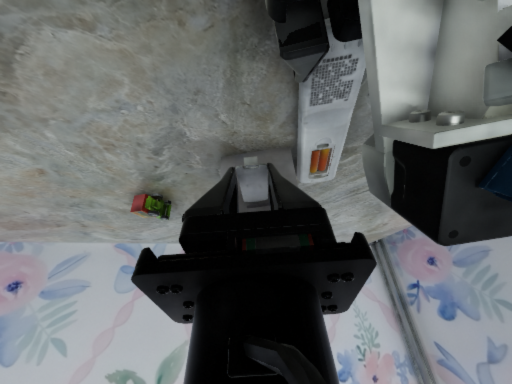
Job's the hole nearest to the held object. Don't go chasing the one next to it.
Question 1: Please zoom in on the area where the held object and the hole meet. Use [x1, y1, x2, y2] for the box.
[210, 130, 310, 230]
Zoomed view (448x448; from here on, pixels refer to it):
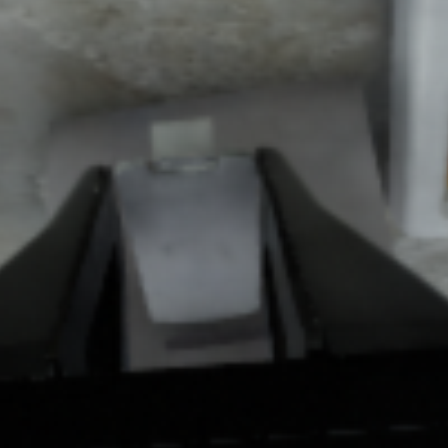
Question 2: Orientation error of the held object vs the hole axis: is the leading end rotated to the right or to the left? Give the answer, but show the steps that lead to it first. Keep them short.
Leading end at [205, 316]
50 mm back along its center line: [188, 194]
If it were straight, that would be at [163, 197]
The difference has a component of 25.2 px to the right
At about 5.42 px/mm, that's 25.2 / 5.42 = 4.6 mm
Its tail end leans asin(4.6 / 50) = 5° that way, so its leading end points to the left
Answer: left
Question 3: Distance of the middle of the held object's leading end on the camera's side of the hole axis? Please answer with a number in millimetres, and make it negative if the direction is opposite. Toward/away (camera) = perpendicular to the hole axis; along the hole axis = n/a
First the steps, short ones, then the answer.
Leading end at [205, 316], hole at [220, 337]
Gap along the axis ≈ 2.5 mm
Pushed straight in, it lands at [207, 321]
Its miss has a component of 19.3 px further from the camera
Scale that way ≈ 3.88 px/mm
Offset = 19.3 / 3.88 = 5.0 mm
Answer: -5.0
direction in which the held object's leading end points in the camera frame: [0.06, 0.48, 0.87]
